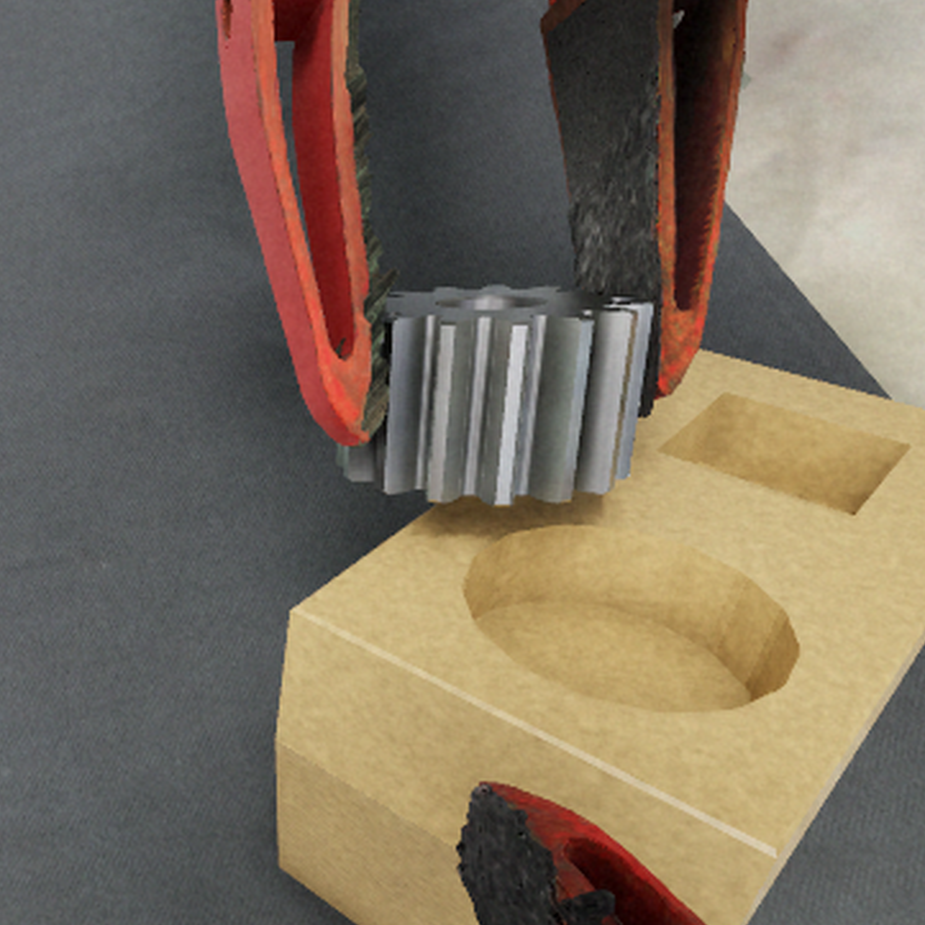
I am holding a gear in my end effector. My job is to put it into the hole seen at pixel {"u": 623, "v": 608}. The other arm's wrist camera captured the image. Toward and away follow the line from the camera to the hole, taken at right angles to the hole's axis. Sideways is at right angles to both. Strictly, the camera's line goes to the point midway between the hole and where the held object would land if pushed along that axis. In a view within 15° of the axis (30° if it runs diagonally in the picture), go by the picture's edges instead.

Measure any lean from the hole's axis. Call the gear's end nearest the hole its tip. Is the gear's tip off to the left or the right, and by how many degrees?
The right, 8.0°
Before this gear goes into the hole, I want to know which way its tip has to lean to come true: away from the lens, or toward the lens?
Away from the lens
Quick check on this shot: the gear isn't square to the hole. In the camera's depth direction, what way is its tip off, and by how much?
Toward the camera, 13.0°
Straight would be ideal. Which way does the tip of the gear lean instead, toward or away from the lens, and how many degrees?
Toward the lens, 13.0°
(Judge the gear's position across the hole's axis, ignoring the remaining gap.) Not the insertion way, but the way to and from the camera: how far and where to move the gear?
16.4 mm closer to the camera
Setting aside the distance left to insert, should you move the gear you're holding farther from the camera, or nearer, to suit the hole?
Nearer
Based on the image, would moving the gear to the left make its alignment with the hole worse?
Yes
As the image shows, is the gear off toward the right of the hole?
No
